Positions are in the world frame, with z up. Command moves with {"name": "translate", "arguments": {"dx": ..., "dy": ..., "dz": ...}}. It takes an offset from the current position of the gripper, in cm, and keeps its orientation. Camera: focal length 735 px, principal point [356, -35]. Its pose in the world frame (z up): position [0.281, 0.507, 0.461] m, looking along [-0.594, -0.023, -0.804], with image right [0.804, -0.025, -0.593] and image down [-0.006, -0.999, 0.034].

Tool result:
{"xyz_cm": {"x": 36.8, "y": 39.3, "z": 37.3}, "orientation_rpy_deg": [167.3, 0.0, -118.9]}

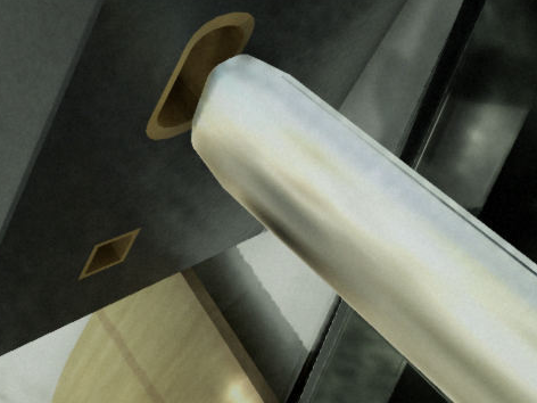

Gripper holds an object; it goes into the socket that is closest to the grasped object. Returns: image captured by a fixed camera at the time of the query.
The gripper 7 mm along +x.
{"name": "translate", "arguments": {"dx": 0.7, "dy": 0.0, "dz": 0.0}}
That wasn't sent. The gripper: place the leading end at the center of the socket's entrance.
{"name": "translate", "arguments": {"dx": -0.3, "dy": 0.2, "dz": 0.0}}
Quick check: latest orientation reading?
[167.3, 0.0, -118.9]
